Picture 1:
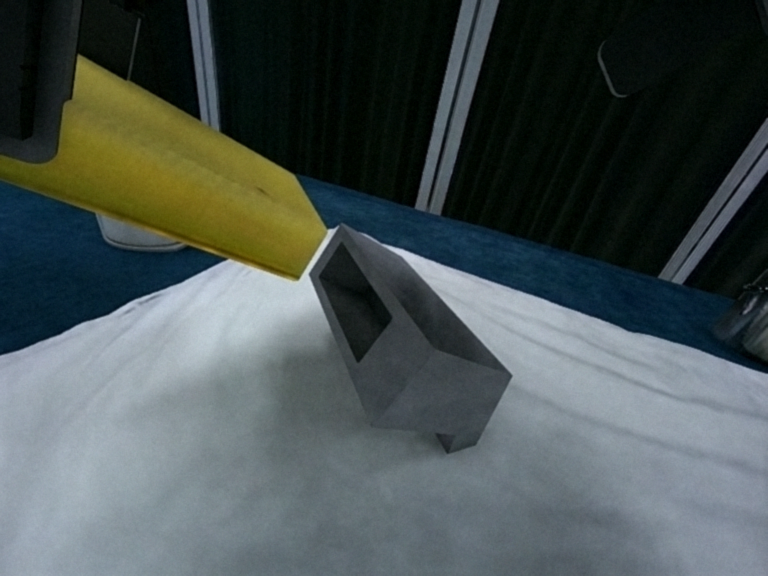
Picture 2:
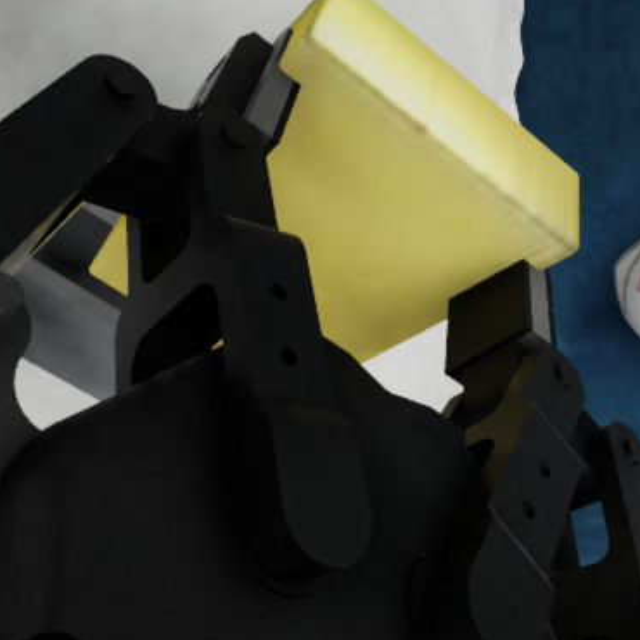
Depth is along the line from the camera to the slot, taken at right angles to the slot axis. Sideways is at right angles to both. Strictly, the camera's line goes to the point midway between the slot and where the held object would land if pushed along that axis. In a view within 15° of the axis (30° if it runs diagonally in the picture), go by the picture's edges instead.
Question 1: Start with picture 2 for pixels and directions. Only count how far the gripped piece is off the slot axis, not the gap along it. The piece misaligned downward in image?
Yes
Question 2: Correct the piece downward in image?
No
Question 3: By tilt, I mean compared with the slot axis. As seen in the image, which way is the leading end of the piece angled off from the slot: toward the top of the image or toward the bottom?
bottom
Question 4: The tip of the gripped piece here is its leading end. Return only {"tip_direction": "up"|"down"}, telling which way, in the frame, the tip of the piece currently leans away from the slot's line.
{"tip_direction": "down"}
